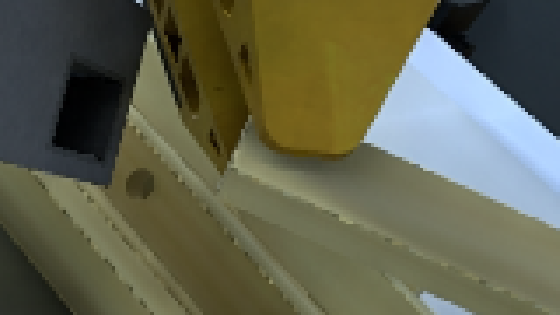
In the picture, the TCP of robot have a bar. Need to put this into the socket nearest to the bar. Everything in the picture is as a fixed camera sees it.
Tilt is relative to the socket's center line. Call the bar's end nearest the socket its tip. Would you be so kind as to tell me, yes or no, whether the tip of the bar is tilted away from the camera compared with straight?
No
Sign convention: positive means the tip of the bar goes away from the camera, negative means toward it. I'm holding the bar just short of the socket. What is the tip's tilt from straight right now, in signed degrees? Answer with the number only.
-23
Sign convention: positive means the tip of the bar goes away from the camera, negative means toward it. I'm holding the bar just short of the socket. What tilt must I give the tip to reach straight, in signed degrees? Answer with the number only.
23
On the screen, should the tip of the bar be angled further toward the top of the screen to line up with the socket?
No
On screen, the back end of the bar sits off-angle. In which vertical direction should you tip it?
Up
